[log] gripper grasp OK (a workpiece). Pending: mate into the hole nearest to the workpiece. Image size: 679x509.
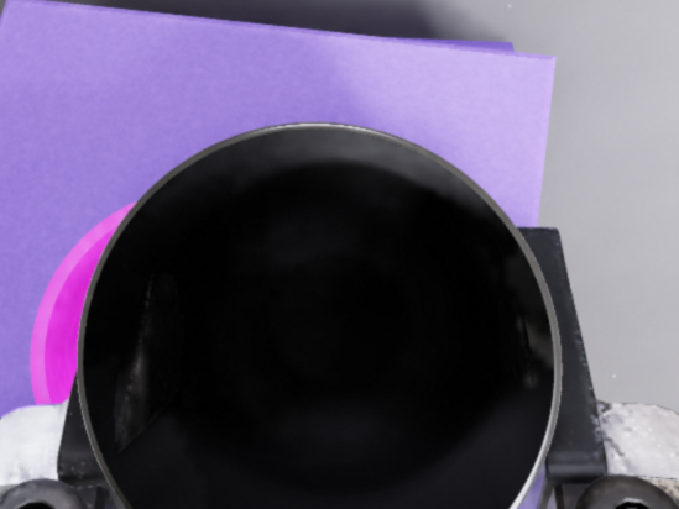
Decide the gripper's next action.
Swing the workpiece's tail end 19 deg up in the image, pivoting on its leading end. Shift the workpiece 26.1 mm left and 1.8 mm down in the image. Then push it straight in.
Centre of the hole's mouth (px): (190, 341)
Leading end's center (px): (338, 318)
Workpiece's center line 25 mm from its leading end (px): (328, 335)
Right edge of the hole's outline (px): (341, 337)
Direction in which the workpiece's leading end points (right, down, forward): [0.12, 0.02, 0.99]
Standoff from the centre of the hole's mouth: 5.9 mm
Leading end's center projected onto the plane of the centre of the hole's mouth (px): (340, 326)
